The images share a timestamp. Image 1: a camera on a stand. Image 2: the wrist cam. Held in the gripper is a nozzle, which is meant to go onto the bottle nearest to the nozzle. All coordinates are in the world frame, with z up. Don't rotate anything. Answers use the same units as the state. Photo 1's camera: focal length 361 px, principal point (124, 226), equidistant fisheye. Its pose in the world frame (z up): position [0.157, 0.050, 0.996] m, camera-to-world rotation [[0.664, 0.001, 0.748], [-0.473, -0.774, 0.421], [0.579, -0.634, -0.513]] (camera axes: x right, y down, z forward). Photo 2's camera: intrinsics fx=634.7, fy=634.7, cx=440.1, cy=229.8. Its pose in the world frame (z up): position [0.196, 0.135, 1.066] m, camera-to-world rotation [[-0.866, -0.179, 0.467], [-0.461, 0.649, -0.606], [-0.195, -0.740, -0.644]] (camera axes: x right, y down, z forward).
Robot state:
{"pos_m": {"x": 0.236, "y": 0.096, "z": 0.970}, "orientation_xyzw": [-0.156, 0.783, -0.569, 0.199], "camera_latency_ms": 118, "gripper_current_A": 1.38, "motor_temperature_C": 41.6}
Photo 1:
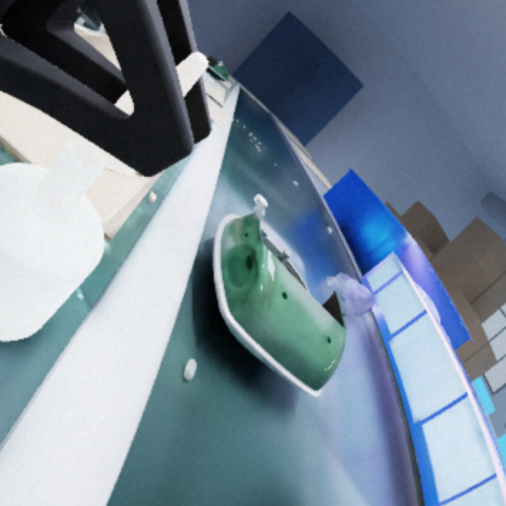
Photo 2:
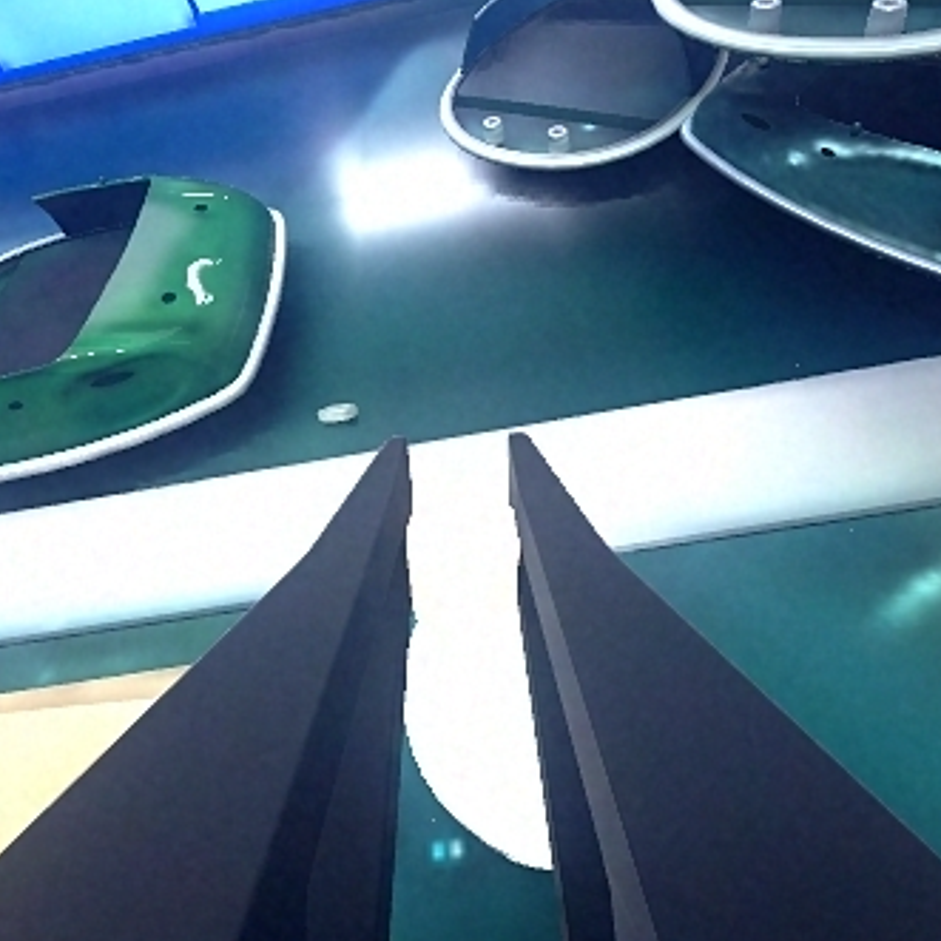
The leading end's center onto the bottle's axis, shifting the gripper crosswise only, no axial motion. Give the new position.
{"x": 0.229, "y": 0.097, "z": 0.970}

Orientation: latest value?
[-0.156, 0.783, -0.569, 0.199]
